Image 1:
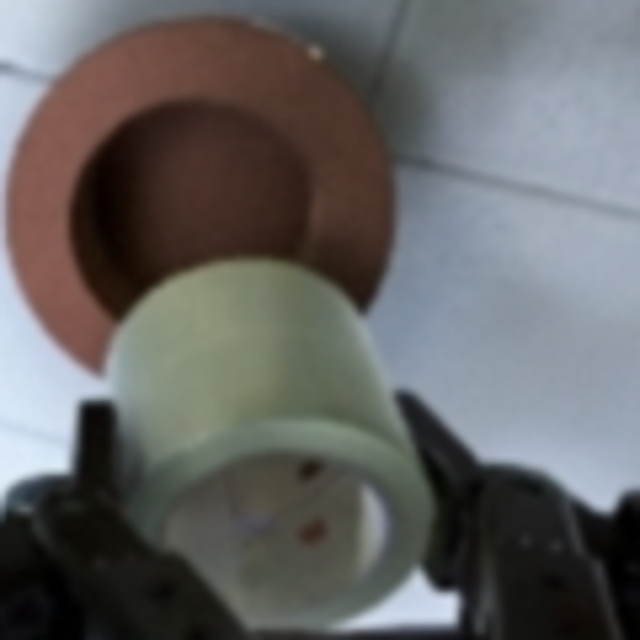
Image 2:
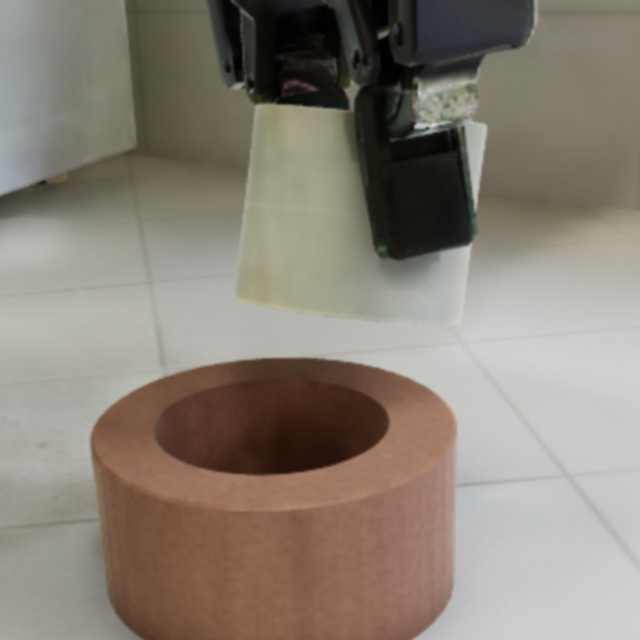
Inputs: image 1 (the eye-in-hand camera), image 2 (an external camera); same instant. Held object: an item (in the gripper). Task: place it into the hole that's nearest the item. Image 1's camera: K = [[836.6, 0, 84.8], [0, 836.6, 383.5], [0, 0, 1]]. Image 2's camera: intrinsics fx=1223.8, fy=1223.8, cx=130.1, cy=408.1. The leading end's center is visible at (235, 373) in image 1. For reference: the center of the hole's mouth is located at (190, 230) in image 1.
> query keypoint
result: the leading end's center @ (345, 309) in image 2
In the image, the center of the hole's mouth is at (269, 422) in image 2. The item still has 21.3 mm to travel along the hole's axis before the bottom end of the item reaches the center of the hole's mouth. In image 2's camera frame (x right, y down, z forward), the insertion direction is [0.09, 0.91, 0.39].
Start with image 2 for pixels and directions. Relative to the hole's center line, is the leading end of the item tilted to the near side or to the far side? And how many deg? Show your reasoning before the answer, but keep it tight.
If it were straight, the item would be seen about 71° from end-on
It's seen about 86° from end-on
Its back end leans 86 - 71 = 15° to the far side, so its leading end points to the near side
Answer: 15° to the near side

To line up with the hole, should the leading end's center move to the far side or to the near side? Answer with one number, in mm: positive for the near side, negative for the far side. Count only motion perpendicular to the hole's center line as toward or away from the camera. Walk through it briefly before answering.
Image 2: leading end at (345, 309), hole at (269, 422)
Image 1: leading end at (235, 373), hole at (190, 230)
Let g be the gap along the axis, d the offset away from image 2's camera, and s the offset to the right in image 2
s ≈ 19.6 mm
In image 2 it looks 27.6 mm out along the axis: 0.91 g + 0.41 d - 0.01 s = 27.6
In image 1 it looks 18.5 mm across the axis (right is positive): 0.99 d - 0.1 s = 18.5
Solving: g = 21.2 mm, d = 20.7 mm
Answer: 20.7

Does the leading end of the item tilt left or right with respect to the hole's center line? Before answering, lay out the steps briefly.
Leading end at (345, 309)
30 mm back along its center line: (360, 189)
If it were straight, that would be at (342, 193)
The difference has a component of 19.0 px right
At about 4.13 px/mm, that's 19.0 / 4.13 = 4.6 mm
Its back end leans asin(4.6 / 30) = 9° that way, so its leading end points left
Answer: left
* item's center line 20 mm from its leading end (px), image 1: (248, 434)
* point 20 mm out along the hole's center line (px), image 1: (183, 254)
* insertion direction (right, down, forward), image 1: [0.19, -0.41, 0.89]
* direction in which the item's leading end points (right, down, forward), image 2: [-0.10, 0.98, 0.17]
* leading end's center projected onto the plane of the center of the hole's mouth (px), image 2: (346, 387)
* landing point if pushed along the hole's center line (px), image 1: (237, 337)

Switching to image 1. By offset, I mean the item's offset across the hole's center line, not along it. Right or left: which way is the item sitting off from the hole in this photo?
right

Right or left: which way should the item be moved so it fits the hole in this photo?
left
